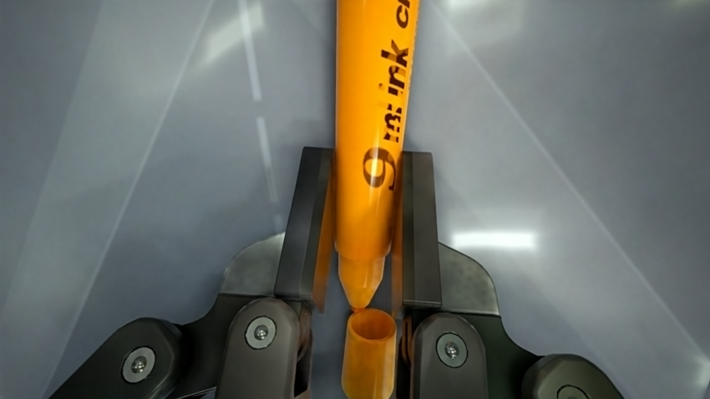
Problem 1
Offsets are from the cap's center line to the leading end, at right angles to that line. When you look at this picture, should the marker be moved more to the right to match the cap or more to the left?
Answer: right
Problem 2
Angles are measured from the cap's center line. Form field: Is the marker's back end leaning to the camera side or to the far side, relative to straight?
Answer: The back end leans 5.2° to the camera side.
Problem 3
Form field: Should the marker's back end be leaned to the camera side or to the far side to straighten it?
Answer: The back end should be leaned 5.2° to the far side.
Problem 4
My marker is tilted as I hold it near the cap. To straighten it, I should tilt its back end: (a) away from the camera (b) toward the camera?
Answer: a
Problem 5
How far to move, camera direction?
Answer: 3.3 mm toward the camera.
